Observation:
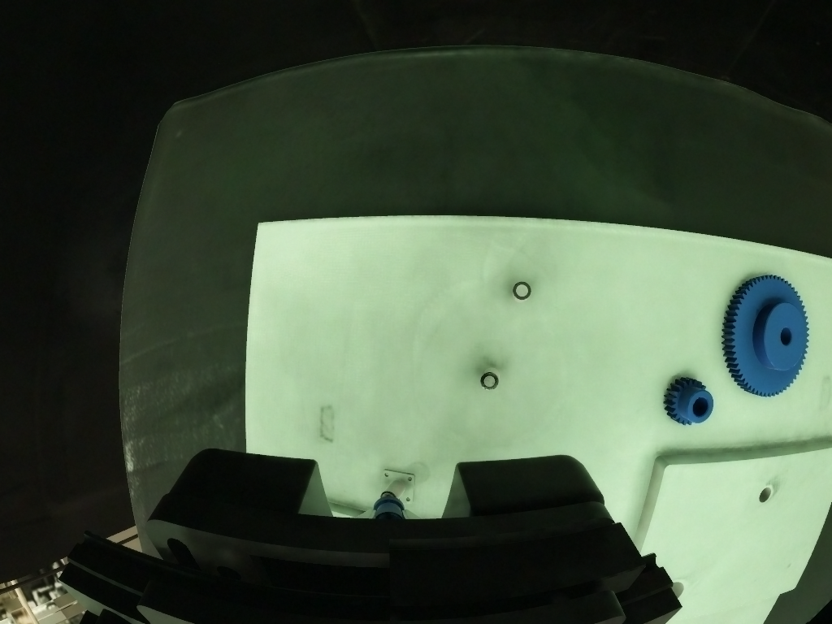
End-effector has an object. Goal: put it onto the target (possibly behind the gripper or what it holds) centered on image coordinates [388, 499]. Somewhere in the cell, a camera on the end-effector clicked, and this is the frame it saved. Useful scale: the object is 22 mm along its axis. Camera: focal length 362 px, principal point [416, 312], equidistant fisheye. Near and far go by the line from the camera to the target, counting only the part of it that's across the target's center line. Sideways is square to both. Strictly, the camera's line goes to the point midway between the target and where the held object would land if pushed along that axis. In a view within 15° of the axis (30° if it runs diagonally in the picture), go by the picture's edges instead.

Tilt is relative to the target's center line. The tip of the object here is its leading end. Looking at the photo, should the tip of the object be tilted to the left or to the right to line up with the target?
To the right.
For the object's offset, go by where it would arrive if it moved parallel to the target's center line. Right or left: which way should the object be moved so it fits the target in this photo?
left
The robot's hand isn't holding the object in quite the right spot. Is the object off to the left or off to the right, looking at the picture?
It's off to the right.
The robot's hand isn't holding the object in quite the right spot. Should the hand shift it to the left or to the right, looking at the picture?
It should shift it to the left.
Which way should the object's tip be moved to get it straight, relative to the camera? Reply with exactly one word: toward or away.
toward
